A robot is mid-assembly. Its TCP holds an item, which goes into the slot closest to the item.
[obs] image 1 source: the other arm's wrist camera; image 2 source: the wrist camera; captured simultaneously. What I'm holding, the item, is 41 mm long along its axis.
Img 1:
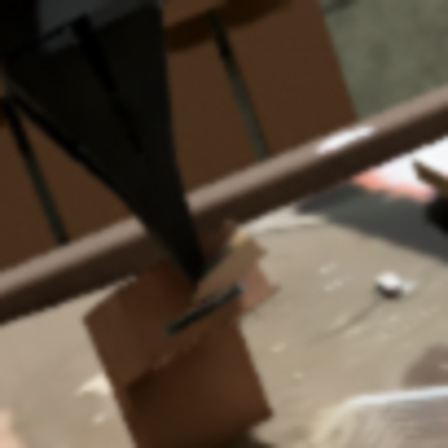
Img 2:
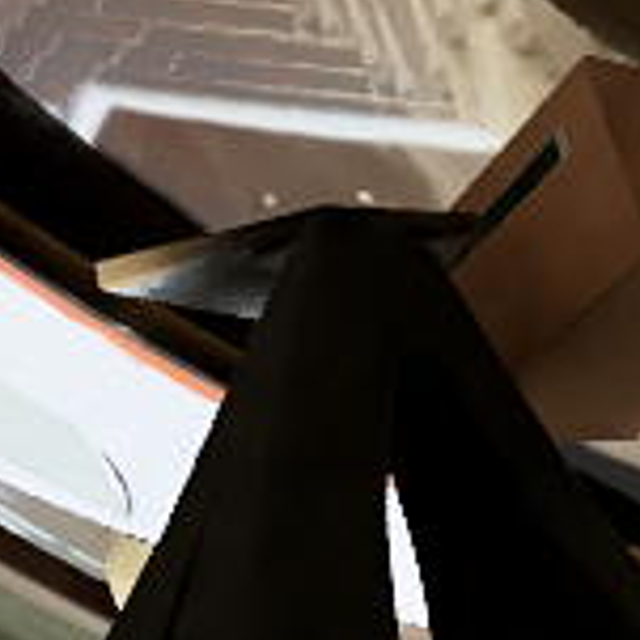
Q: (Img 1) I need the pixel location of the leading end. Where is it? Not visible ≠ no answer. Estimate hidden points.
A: [218, 289]
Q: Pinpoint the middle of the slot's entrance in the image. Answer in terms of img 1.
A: [203, 309]
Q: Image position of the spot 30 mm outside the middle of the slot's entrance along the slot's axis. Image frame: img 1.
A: [232, 288]
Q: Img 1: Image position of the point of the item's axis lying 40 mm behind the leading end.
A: [246, 234]
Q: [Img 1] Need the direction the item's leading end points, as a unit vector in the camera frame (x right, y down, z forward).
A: [-0.22, 0.18, 0.96]
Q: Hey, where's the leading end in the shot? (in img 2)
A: [455, 261]
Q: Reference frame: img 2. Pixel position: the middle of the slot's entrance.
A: [495, 214]
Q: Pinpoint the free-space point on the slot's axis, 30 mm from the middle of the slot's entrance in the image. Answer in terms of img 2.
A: [241, 170]
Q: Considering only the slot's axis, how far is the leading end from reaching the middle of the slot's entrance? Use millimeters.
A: 2 mm
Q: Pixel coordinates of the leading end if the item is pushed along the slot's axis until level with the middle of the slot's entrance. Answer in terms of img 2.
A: [472, 263]
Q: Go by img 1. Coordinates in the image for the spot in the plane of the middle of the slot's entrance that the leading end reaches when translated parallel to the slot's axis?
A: [216, 291]
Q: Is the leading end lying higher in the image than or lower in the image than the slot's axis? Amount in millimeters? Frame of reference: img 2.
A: Lower, 6 mm
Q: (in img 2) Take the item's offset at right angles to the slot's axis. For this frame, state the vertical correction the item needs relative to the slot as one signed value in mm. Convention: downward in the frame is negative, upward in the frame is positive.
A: +6 mm
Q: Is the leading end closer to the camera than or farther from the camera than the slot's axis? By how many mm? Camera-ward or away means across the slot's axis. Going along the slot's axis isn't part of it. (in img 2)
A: Farther, 3 mm
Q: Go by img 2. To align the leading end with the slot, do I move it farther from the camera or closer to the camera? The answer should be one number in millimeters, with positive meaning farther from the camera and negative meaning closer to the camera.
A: -3
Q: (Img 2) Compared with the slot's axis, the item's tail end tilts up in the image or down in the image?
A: Down
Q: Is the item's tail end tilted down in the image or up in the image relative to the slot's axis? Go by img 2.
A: Down
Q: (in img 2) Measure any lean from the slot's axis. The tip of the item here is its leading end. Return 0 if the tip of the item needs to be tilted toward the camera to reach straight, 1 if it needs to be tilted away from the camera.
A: 0
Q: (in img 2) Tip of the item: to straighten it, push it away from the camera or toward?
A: Toward
